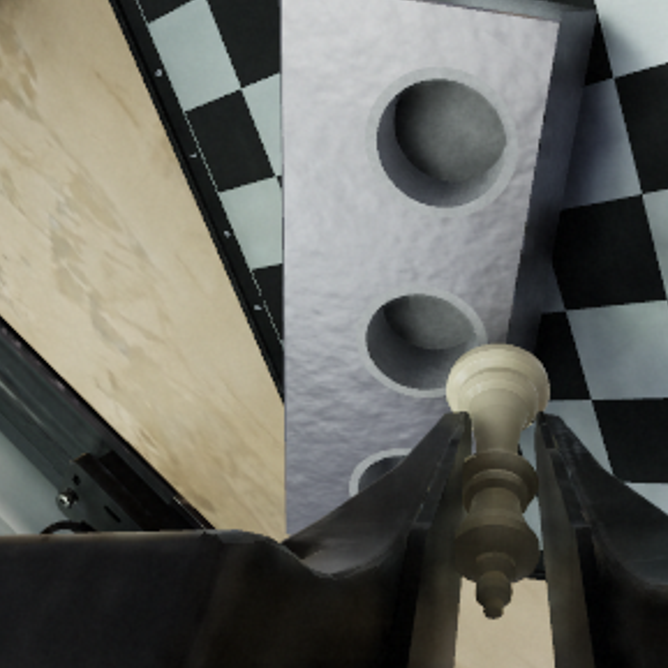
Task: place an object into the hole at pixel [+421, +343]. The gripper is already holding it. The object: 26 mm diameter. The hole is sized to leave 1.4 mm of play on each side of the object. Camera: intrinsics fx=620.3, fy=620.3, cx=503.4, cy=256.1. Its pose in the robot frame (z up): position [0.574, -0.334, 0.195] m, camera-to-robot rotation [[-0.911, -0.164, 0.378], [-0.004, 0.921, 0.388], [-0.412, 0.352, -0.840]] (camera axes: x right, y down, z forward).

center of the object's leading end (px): x=498, y=384
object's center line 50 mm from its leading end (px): x=494, y=555
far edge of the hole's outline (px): x=415, y=389
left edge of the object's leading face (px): x=448, y=377
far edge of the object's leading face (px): x=490, y=423
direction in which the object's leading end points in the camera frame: [0.01, -0.44, 0.90]
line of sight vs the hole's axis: 34°
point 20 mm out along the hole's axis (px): x=407, y=392
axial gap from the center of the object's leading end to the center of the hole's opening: 4 mm
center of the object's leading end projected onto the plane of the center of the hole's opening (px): x=499, y=375
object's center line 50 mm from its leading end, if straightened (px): x=485, y=551

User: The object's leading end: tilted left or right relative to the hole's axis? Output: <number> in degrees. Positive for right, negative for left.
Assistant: -2

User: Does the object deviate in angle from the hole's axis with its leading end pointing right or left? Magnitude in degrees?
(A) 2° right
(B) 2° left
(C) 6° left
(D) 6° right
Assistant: B

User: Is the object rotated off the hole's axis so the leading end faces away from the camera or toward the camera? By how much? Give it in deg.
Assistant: toward, 1°

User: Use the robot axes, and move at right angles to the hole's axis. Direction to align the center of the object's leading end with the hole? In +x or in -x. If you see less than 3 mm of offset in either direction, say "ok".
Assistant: +x

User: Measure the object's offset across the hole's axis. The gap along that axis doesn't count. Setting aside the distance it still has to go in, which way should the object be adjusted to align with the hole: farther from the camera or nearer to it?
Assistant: Nearer

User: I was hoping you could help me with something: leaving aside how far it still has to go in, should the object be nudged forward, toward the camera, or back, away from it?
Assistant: forward

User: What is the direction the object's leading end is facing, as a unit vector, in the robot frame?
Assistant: [0.41, -0.05, -0.91]

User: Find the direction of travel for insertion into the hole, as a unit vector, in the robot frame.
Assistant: [0.38, -0.03, -0.93]

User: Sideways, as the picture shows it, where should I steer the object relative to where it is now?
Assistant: Further left

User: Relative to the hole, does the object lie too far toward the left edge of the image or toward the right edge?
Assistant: It lies too far toward the right edge.
